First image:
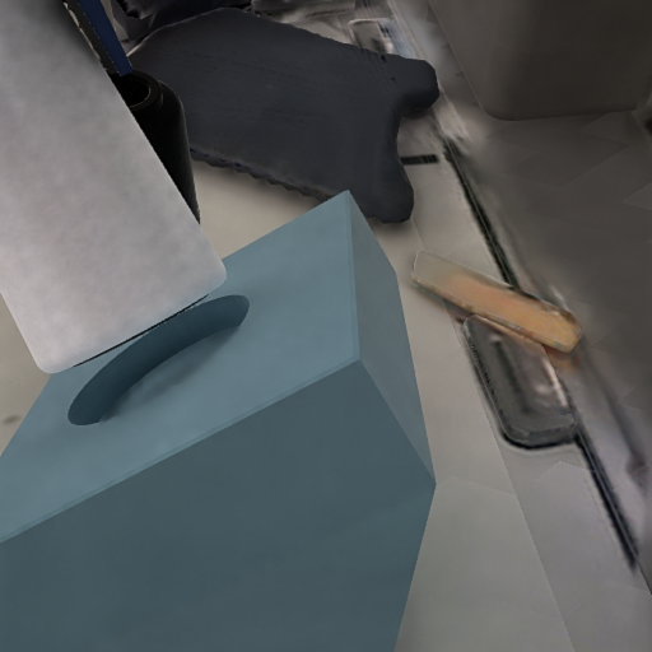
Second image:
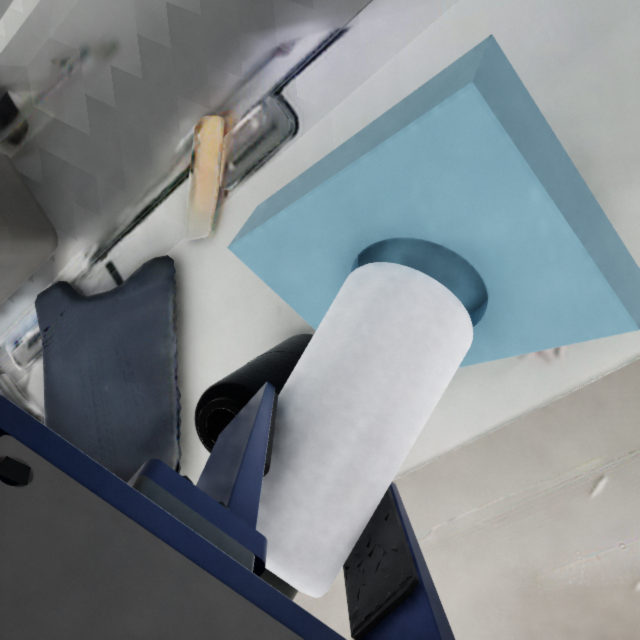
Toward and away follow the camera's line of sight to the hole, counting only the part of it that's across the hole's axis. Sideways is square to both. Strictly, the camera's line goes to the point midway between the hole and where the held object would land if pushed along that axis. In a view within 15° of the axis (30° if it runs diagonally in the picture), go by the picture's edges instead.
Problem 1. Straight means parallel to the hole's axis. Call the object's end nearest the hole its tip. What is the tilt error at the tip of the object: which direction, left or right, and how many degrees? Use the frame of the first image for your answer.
Left, 6°
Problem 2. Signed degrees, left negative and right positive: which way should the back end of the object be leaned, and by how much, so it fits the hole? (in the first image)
-6°
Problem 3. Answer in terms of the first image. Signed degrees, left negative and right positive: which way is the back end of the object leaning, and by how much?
+6°
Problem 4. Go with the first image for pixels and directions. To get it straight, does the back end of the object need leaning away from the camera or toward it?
Toward the camera
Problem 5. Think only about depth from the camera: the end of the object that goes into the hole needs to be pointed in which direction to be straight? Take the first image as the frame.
Away from the camera
